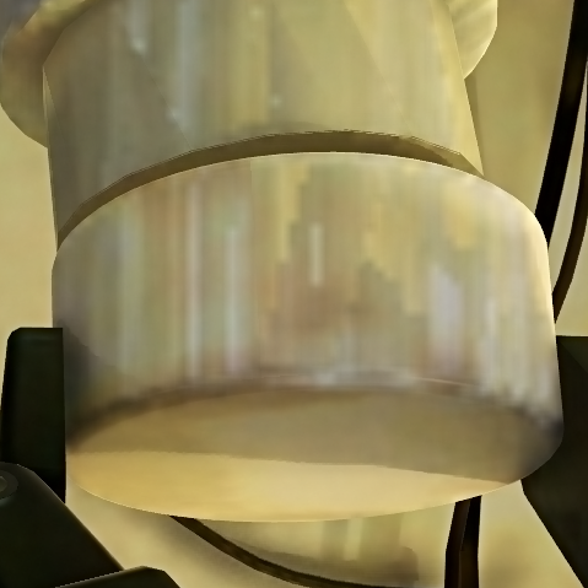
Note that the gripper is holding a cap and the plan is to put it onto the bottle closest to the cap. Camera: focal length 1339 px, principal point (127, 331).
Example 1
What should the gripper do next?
Swing the cap's back end 5° right and 3° away from the camera, pivoting on its leading end. Shift the cap 2.5 mm left. Then push it straight on.
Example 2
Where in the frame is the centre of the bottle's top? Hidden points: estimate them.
(269, 233)
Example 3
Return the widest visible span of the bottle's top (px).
431 px
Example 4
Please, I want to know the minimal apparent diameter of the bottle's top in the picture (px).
164 px
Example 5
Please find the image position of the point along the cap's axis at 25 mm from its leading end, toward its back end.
(304, 453)
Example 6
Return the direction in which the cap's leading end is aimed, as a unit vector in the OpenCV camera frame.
[0.00, -0.93, 0.37]
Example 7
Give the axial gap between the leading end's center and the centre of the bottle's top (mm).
5.0 mm
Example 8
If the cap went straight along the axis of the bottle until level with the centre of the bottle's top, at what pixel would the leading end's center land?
(288, 229)
